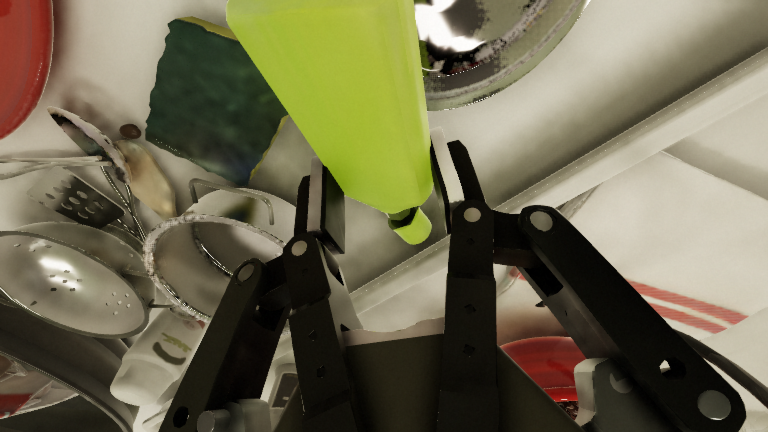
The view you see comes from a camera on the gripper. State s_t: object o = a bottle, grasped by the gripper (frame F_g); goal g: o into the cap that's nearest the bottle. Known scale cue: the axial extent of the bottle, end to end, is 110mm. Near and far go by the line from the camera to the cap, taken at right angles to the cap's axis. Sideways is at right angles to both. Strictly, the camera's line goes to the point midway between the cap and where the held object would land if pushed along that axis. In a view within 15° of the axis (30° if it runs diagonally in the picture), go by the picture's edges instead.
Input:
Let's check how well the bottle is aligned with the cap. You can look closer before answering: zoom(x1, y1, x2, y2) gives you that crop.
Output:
zoom(330, 130, 440, 240)
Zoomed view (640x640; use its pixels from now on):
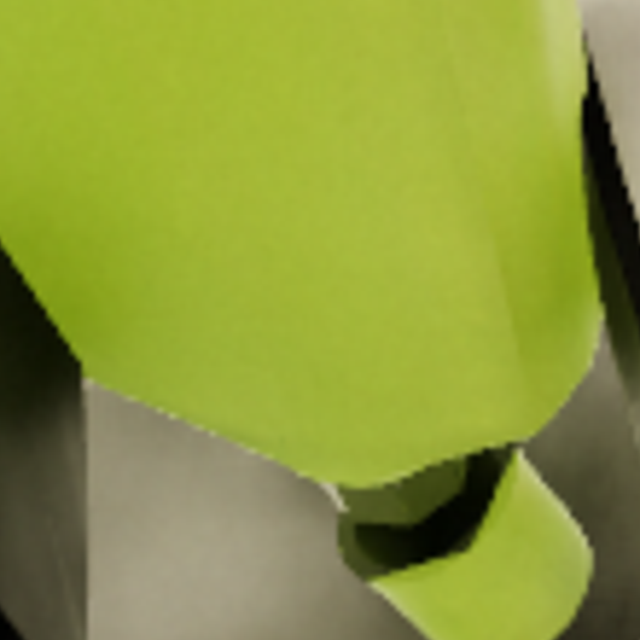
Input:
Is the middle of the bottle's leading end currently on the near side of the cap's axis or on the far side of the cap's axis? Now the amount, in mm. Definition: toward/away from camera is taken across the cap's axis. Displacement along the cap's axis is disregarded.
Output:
far side, 0.1 mm
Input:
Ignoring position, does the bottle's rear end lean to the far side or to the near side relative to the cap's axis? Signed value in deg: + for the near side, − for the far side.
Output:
25
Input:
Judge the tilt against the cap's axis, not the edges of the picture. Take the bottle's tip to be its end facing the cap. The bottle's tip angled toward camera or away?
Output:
away
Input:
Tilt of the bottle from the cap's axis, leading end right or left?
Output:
left
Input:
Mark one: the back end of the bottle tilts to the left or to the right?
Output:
right
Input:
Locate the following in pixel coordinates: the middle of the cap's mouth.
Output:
(425,495)
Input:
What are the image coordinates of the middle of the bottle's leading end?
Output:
(393,455)
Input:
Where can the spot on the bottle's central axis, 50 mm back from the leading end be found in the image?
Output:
(265,128)
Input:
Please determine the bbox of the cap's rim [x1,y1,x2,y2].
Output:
[352, 426, 500, 568]
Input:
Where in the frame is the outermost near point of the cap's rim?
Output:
(464,539)
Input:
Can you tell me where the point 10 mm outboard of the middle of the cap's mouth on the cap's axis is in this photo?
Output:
(367,433)
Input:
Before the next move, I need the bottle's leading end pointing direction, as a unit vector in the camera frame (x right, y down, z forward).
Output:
[0.21, 0.41, 0.89]
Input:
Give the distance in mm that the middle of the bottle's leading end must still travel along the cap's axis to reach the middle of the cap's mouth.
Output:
6.0 mm
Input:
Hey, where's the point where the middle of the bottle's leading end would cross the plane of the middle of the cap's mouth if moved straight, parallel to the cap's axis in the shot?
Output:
(427,492)
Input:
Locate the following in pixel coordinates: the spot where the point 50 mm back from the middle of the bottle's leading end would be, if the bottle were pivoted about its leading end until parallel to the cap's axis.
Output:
(36,68)
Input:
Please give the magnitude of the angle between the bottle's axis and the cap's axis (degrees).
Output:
27°
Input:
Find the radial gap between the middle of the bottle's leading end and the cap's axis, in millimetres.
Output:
0.4 mm
